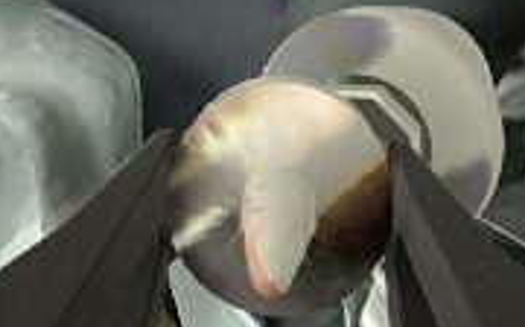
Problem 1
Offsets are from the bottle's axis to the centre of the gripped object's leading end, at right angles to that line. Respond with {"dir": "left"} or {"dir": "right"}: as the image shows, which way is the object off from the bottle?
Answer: {"dir": "left"}

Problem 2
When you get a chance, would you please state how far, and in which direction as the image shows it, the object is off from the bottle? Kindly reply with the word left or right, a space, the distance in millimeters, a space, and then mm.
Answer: left 7.2 mm

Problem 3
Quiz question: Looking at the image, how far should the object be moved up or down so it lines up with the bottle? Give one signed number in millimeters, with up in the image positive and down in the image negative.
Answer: -2.4 mm

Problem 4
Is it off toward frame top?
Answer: Yes

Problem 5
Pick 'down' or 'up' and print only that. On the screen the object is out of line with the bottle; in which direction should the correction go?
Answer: down

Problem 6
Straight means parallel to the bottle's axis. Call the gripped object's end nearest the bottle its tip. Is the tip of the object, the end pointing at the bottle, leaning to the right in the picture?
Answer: No
